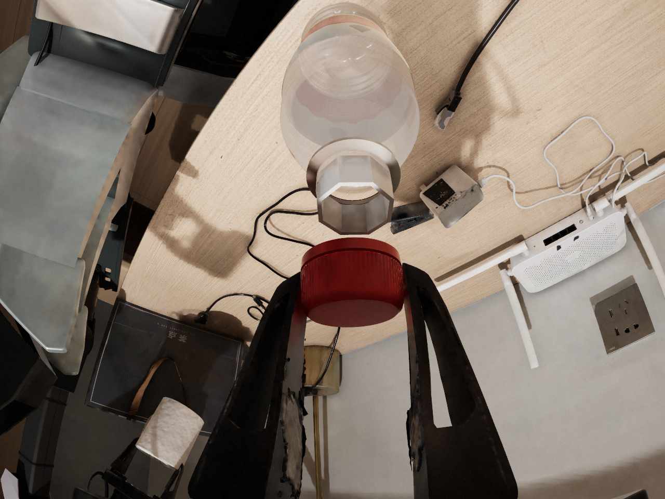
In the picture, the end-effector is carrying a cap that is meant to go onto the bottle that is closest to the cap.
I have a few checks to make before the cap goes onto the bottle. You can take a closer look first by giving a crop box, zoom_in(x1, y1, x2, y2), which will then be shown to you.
zoom_in(230, 140, 470, 380)
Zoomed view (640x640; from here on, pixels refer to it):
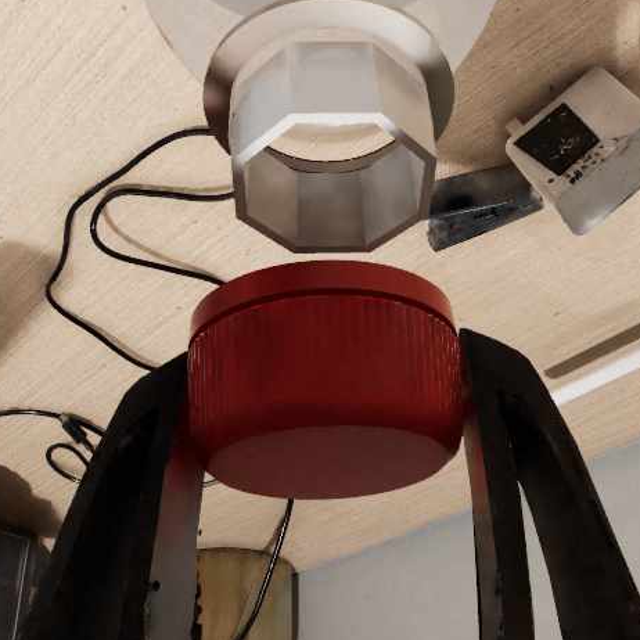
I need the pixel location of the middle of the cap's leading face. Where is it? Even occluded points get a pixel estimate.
[321, 328]
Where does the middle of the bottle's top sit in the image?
[333, 189]
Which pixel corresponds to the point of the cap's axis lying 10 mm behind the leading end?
[325, 407]
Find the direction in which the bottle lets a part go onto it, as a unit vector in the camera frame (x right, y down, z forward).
[0.01, -0.80, 0.60]
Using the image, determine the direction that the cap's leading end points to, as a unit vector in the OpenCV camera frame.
[-0.02, -0.87, 0.49]
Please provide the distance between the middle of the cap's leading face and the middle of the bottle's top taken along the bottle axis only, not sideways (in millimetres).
14.0
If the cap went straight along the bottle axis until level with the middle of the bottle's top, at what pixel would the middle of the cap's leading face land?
[319, 236]
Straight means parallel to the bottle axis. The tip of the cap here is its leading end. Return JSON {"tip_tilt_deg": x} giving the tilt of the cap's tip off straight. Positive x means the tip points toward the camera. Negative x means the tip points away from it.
{"tip_tilt_deg": 8}
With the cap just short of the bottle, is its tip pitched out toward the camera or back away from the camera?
Out toward the camera
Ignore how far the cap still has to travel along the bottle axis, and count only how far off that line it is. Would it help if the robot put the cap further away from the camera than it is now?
No
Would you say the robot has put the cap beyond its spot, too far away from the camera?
Yes
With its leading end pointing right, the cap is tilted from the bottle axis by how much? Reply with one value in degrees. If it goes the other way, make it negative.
-1
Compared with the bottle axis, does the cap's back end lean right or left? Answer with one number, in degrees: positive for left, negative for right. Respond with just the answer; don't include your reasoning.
-1
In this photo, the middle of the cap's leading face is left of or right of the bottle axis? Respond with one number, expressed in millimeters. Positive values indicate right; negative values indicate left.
-2.1
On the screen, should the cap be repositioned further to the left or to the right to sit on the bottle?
It should be repositioned further to the right.
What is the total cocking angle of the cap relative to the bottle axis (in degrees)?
8
